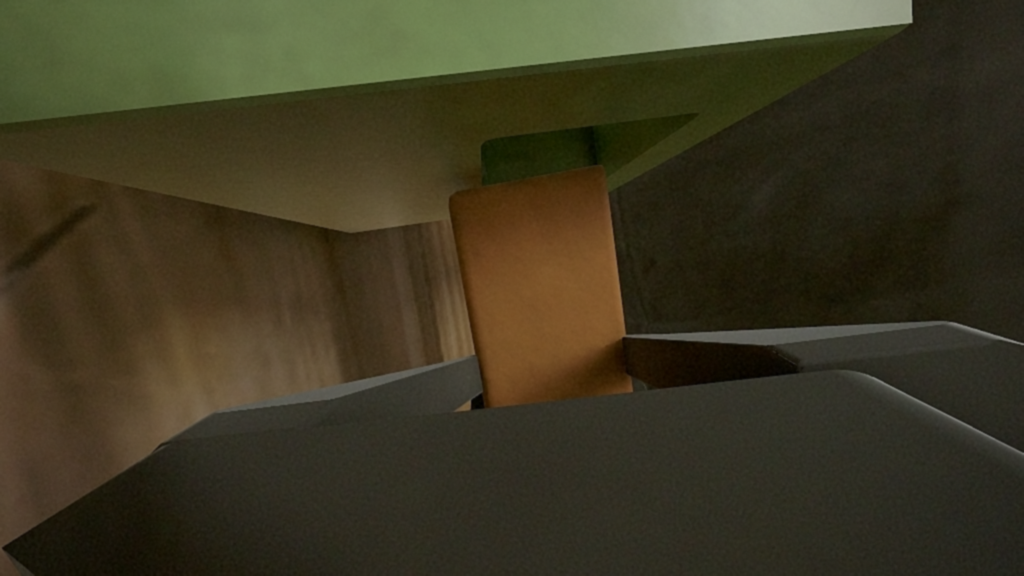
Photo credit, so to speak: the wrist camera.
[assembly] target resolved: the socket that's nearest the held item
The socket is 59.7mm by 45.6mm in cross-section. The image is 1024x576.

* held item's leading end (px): (527, 192)
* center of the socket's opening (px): (560, 168)
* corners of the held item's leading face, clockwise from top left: (445, 190), (604, 161), (579, 194), (482, 211)
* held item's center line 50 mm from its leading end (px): (550, 339)
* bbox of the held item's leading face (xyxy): [445, 161, 604, 211]
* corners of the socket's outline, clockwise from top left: (480, 139), (705, 111), (600, 182), (482, 198)
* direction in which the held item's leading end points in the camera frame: [-0.16, -0.98, -0.12]
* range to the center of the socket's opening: 10.1 cm
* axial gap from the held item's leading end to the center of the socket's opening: 3.1 mm
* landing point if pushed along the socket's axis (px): (526, 183)
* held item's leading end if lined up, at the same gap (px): (561, 179)
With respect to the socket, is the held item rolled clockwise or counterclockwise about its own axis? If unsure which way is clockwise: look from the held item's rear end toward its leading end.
counterclockwise
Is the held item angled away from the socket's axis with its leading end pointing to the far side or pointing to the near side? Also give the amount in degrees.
near side, 1°
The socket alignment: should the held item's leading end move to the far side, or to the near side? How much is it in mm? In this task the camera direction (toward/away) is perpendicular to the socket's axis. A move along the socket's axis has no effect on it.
near side, 11.8 mm
